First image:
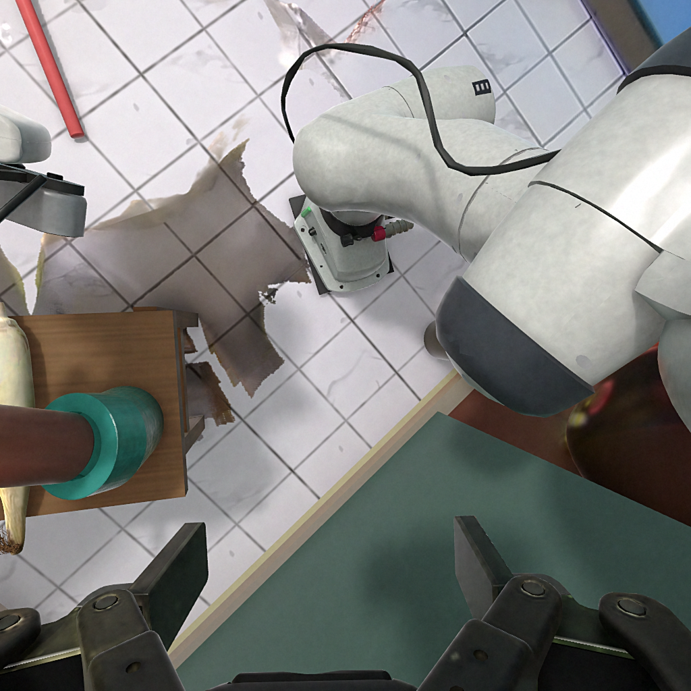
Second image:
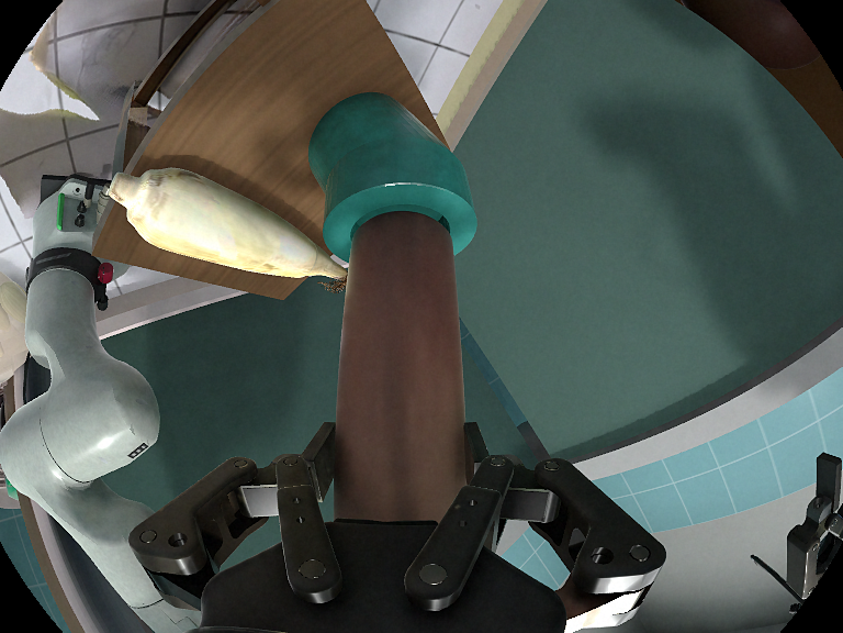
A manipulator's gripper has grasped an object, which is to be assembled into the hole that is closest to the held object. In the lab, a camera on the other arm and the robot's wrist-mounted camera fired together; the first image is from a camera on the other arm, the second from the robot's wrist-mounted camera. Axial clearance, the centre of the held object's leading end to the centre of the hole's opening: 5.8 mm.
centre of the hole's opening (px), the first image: (72, 445)
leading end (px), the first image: (67, 447)
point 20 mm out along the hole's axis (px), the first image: (53, 448)
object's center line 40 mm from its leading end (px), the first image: (25, 446)
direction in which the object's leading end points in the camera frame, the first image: [0.23, 0.25, 0.94]
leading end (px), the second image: (402, 243)
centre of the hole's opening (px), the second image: (400, 235)
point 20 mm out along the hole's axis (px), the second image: (402, 262)
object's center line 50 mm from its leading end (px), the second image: (401, 313)
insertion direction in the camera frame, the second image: [-0.09, -0.94, 0.33]
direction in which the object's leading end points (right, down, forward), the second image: [-0.02, -0.90, 0.44]
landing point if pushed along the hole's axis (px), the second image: (401, 236)
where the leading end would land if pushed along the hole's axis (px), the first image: (72, 446)

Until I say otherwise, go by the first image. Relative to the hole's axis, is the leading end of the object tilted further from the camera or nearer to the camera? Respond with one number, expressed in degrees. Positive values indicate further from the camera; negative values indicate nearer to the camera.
-0.4

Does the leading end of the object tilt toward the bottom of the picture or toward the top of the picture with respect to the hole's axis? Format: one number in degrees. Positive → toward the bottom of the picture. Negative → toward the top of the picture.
8.0

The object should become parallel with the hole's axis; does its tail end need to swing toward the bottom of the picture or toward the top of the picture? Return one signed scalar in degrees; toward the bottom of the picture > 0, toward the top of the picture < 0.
8.0

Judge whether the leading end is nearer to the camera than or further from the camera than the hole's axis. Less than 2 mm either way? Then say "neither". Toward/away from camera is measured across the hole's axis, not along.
neither
